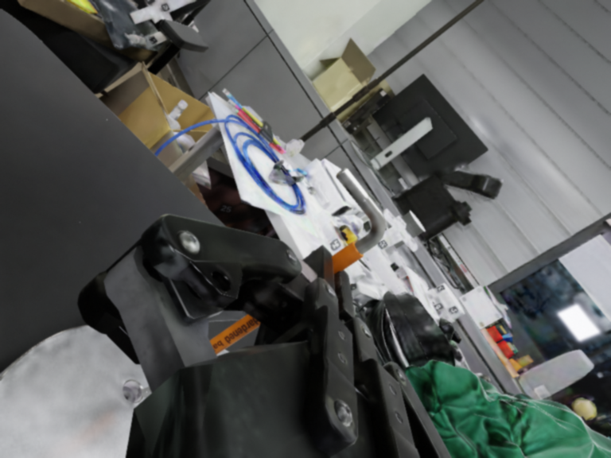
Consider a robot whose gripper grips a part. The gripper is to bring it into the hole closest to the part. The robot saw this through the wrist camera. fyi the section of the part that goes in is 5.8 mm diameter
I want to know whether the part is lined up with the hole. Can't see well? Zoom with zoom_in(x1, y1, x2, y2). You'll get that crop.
zoom_in(80, 340, 180, 440)
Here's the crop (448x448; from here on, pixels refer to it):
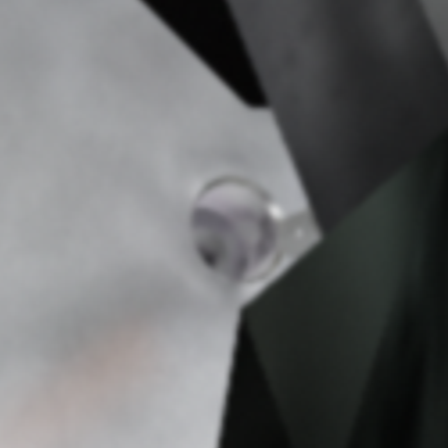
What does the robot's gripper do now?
Swing the part's tail end 2.1° to the far side, pivoting on its leading end. Shift the part 0.0047 m toward the top of the picture. Then guide it straight in.
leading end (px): (290, 242)
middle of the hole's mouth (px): (239, 229)
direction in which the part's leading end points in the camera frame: [-0.76, 0.56, 0.32]
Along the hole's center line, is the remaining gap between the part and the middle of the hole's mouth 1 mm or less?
no
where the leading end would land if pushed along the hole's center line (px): (260, 263)
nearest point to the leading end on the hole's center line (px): (269, 207)
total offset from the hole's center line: 0.0047 m
